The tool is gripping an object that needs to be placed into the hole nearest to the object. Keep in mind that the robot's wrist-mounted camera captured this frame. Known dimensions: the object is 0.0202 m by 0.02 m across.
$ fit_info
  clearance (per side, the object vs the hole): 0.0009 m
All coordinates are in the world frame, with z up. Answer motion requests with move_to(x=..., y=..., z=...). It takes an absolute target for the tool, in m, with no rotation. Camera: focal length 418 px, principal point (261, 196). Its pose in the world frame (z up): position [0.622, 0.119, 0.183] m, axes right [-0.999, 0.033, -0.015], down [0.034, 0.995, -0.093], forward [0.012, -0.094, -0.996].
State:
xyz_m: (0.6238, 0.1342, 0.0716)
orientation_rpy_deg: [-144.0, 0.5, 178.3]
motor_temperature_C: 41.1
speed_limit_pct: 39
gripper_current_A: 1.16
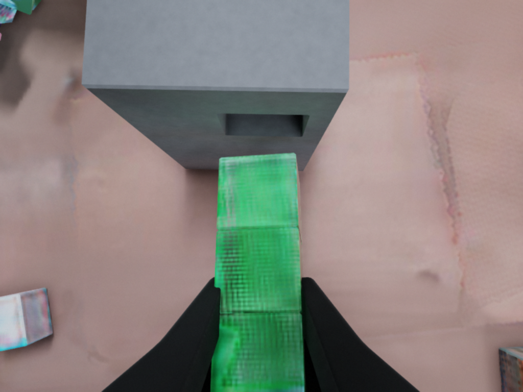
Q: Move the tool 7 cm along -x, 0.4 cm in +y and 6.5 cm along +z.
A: move_to(x=0.5538, y=0.1382, z=0.1366)
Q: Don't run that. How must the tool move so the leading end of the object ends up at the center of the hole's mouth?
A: move_to(x=0.6229, y=0.1243, z=0.0819)
